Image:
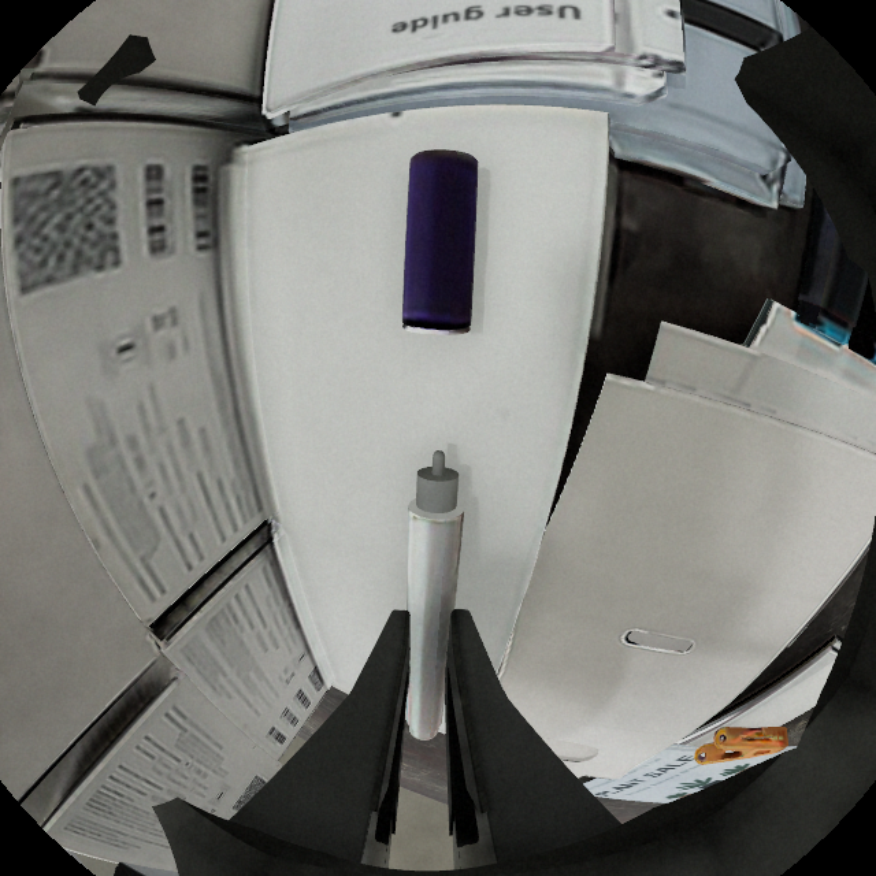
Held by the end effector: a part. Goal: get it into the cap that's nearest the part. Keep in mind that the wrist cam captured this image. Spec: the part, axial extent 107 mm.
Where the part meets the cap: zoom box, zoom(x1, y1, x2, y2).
zoom(260, 260, 640, 640)
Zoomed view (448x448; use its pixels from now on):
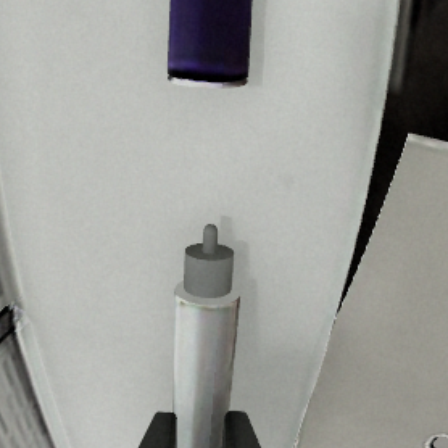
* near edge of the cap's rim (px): (206, 86)
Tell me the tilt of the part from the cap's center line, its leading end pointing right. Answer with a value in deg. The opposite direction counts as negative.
0
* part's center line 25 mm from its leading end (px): (204, 341)
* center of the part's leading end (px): (210, 224)
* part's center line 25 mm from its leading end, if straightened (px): (205, 324)
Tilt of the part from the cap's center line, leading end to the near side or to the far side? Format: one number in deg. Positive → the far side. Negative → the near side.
13
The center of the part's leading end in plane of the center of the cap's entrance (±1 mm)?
no
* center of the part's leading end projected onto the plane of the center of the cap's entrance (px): (218, 80)
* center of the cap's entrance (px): (207, 79)
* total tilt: 13 degrees
